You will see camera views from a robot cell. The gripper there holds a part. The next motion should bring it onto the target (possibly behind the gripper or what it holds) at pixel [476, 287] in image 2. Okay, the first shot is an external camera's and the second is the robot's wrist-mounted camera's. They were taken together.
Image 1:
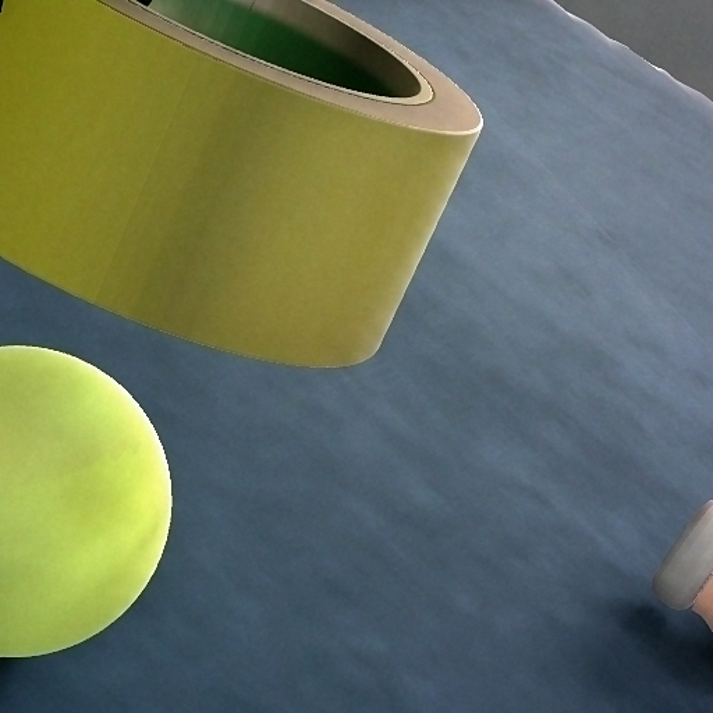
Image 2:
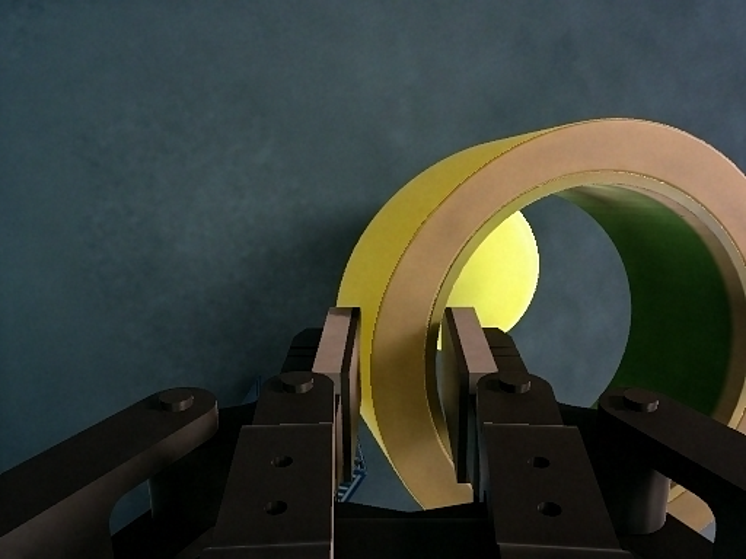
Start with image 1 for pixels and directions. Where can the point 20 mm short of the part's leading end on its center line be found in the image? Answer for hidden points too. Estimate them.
[180, 144]

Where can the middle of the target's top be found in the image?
[74, 380]

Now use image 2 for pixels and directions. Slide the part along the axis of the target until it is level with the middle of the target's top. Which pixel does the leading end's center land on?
[476, 285]

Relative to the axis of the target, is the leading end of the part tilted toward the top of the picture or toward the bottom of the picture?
down

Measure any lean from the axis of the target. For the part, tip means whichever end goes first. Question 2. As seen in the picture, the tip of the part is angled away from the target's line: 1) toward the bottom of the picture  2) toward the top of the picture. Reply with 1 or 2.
1

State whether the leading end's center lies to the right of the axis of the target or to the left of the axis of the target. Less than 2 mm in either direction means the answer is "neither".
neither

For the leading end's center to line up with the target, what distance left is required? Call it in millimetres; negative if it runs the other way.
0.0

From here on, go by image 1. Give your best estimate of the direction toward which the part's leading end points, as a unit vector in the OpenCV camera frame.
[-0.40, 0.87, 0.30]

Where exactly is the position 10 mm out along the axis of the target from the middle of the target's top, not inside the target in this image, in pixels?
[93, 340]

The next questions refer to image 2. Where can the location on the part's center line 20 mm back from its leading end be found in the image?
[543, 329]

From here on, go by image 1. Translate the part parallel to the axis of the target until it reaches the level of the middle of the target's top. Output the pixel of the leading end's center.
[73, 377]

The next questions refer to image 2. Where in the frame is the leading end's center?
[513, 317]

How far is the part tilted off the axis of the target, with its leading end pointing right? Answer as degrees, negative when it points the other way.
-3

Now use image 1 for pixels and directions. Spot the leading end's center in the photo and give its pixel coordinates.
[141, 235]

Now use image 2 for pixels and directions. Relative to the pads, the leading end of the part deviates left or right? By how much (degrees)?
13 degrees left

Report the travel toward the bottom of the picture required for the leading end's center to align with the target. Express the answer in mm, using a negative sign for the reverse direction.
0.7

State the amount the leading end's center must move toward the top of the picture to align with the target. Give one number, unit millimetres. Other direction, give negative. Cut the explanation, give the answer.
-0.7

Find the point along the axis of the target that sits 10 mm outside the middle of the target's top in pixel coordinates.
[485, 295]
